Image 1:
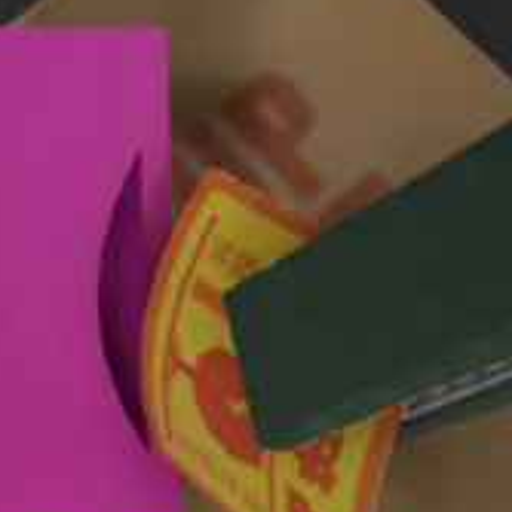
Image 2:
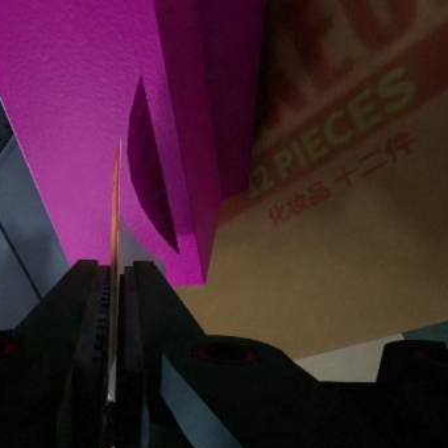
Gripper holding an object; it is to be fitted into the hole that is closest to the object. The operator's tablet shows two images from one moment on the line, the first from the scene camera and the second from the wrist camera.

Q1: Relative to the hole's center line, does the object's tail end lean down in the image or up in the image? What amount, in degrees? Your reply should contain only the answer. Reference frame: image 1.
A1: 16° down

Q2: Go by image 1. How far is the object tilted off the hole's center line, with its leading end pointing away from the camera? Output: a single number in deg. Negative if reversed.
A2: -13

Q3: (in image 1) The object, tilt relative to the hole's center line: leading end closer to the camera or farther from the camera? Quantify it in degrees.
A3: 13° closer

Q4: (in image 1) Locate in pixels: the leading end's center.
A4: (163, 313)

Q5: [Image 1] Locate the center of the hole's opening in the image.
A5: (121, 302)

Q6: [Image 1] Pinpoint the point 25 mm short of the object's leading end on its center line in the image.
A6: (263, 386)

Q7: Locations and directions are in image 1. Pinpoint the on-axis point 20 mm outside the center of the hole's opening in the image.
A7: (179, 318)

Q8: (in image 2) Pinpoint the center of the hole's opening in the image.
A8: (147, 179)

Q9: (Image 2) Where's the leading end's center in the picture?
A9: (133, 212)

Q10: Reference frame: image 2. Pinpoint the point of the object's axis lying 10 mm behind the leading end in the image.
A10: (132, 245)

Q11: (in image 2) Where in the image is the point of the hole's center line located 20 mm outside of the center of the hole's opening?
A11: (131, 223)

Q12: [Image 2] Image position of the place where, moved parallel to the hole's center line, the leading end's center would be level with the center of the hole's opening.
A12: (145, 178)

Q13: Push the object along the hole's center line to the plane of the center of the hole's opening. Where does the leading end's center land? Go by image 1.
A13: (118, 301)
